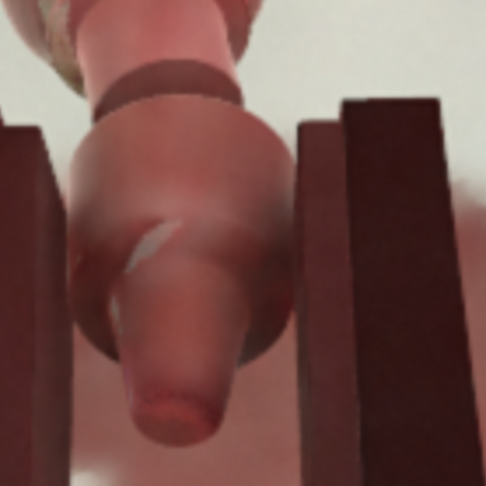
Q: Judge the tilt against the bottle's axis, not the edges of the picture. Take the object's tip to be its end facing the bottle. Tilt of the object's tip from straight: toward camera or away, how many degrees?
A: Away, 6°

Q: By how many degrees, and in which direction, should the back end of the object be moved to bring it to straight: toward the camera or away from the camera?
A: 6°, away from the camera

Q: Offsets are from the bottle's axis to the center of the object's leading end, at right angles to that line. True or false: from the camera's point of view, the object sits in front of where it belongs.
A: False

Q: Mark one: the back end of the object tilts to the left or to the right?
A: left

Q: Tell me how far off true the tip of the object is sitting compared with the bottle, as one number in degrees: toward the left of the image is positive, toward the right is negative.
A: -9°

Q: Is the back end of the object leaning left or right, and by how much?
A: Left, 9°
